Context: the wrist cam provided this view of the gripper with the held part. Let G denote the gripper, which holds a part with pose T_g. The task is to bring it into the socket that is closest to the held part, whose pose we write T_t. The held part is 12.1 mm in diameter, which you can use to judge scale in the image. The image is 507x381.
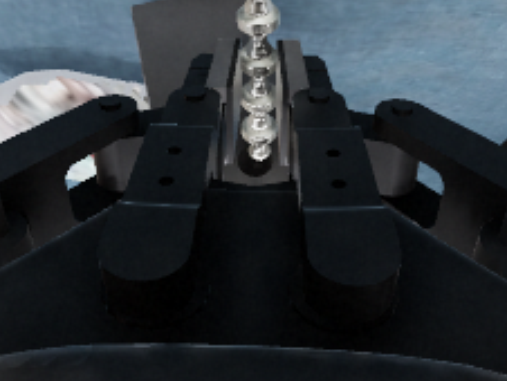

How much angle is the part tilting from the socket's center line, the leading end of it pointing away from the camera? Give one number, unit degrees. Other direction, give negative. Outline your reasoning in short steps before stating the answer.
Leading end at (259, 153)
50 mm back along its center line: (258, 47)
If it were straight, that would be at (258, 82)
The difference has a component of 38.7 px away from the camera
At about 2.9 px/mm, that's 38.7 / 2.9 = 13.3 mm
Its rear end leans asin(13.3 / 50) = 15° that way, so its leading end points toward the camera
=> -15

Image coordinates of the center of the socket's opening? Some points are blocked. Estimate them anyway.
(255, 160)

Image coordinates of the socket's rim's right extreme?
(273, 160)

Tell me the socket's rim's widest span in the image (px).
35 px

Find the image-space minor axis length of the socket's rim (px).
32 px

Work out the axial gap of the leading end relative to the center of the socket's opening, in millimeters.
2.7 mm

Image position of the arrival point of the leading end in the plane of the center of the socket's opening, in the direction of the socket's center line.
(259, 156)
